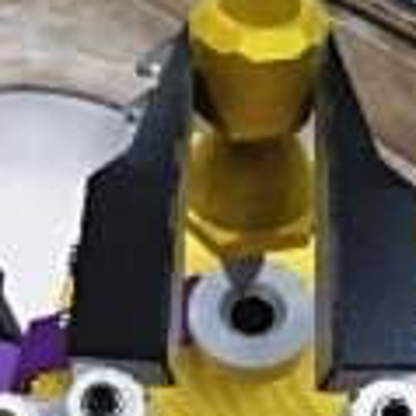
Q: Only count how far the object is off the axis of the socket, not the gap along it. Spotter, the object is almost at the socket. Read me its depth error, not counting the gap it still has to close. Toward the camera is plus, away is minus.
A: -4.7 mm
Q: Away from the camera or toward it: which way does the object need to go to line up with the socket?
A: toward
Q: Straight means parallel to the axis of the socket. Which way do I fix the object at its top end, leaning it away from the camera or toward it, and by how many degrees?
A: Toward the camera, 4°
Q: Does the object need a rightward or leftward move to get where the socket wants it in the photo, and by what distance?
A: Rightward, 3.0 mm
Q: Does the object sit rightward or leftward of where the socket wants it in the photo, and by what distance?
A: Leftward, 3.0 mm
